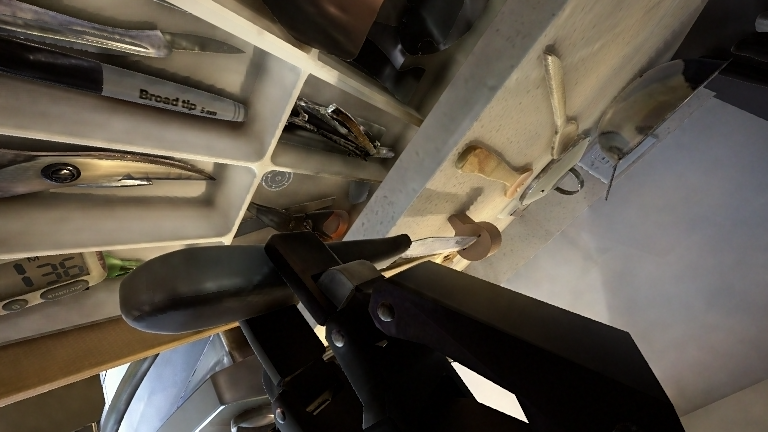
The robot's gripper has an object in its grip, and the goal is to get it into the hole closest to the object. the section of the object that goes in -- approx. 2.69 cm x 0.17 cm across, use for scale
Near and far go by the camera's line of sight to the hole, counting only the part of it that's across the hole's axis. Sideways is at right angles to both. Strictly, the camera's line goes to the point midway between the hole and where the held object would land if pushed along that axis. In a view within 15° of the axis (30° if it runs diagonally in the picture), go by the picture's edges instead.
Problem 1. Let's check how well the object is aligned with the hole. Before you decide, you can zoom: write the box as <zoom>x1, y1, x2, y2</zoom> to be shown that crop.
<zoom>420, 220, 520, 320</zoom>
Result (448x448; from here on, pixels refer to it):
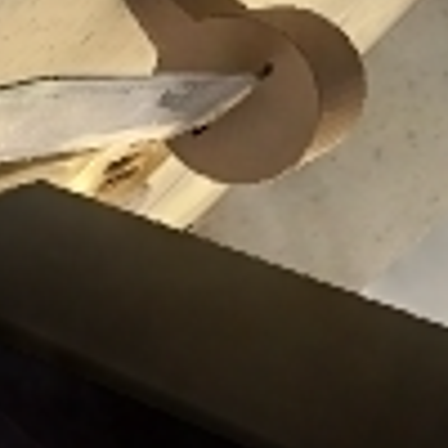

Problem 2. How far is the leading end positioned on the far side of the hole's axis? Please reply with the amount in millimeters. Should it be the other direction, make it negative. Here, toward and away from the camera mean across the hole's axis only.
+0.3

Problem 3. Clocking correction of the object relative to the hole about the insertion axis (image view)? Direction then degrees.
CCW 4.6 deg

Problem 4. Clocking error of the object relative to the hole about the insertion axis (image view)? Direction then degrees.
CW 4.6 deg

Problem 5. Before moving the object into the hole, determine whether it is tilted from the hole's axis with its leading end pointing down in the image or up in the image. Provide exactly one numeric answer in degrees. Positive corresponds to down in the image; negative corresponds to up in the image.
+2.9

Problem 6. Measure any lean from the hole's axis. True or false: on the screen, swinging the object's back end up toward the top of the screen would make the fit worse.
True
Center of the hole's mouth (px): (231, 100)
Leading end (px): (225, 102)
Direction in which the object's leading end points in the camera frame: [0.60, 0.01, 0.80]

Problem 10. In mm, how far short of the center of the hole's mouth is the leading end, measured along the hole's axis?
Unclear at this size: about 0 to 10 mm. A closer look would help.
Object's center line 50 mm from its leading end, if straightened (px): (150, 128)
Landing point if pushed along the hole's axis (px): (230, 101)
